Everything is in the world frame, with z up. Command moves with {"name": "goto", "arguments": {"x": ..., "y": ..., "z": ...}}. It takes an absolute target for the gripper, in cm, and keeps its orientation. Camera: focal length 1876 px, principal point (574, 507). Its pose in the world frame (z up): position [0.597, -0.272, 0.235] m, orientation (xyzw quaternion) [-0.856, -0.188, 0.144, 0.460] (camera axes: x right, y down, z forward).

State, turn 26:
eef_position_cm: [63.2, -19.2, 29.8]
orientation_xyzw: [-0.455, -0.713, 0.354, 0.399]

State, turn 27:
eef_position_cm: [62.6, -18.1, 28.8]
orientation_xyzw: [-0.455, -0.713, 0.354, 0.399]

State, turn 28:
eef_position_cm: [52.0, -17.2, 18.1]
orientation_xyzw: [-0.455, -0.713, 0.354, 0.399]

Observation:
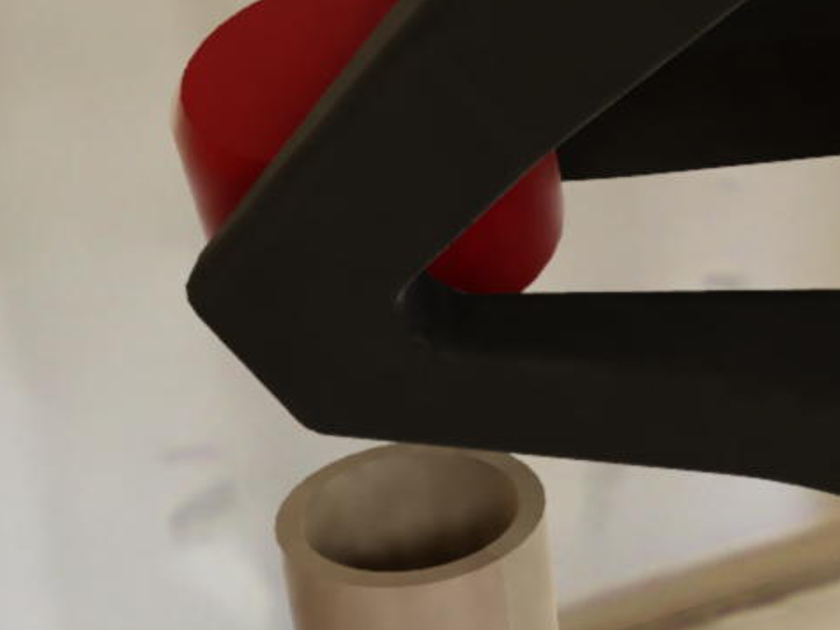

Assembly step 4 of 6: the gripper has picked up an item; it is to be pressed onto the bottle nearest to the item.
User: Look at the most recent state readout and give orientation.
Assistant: [-0.455, -0.713, 0.354, 0.399]

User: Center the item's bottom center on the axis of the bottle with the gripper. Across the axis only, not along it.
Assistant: {"name": "goto", "arguments": {"x": 51.8, "y": -17.2, "z": 18.1}}

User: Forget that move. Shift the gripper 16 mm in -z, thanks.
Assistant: {"name": "goto", "arguments": {"x": 52.0, "y": -17.2, "z": 16.5}}
